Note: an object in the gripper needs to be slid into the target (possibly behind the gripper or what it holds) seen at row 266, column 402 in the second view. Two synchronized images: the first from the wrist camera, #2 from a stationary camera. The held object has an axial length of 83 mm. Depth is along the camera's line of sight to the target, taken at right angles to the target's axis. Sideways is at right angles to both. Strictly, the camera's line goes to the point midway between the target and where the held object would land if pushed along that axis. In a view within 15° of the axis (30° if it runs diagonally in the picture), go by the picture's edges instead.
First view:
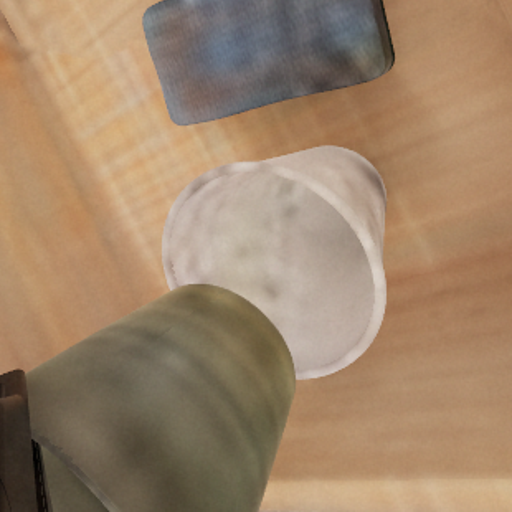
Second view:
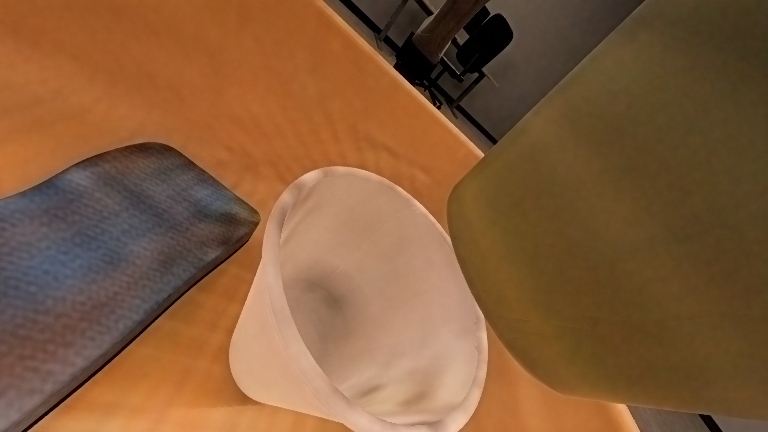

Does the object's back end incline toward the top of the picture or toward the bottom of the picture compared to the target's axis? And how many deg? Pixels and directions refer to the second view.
Down, 4°
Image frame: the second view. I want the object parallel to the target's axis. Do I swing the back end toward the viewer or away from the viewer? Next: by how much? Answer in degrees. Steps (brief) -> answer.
If it were straight, the object would be seen about 72° from end-on
It's seen about 71° from end-on
Its back end leans 72 - 71 = 1° toward the viewer, so its leading end points away from the viewer
Final answer: Away, 1°
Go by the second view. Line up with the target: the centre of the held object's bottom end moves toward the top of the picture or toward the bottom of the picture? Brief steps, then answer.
Leading end at [508, 271], target at [402, 266]
Gap along the axis ≈ 27.3 mm
Pushed straight in, it lands at [432, 306]
Its miss has a component of 49.7 px toward the bottom of the picture
Scale that way ≈ 3.17 px/mm
Offset = 49.7 / 3.17 = 15.7 mm
Final answer: Up
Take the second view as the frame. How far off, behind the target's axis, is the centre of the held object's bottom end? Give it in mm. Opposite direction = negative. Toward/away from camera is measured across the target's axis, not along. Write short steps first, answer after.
The second view: leading end at [508, 271], target at [402, 266]
The first view: leading end at [223, 350], target at [258, 276]
Let g be the gap along the axis, d the offset away from the second view's camera, and s the offset downward in the second view
s ≈ 15.7 mm
In the second view it looks 22.8 mm out along the axis: 0.79 g + 0.6 d - 0.07 s = 22.8
In the first view it looks 8.1 mm across the axis (right is positive): 0.96 d + 0.28 s = 8.1
Solving: g = 27.3 mm, d = 3.9 mm
Final answer: 3.9
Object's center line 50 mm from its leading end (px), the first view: [137, 454]
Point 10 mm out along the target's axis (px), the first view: [247, 287]
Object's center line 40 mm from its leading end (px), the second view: [734, 185]
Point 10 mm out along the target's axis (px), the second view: [424, 252]
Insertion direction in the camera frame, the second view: [-0.62, 0.55, 0.56]
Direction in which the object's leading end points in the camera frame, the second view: [-0.64, 0.49, 0.59]
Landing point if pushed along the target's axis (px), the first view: [254, 312]
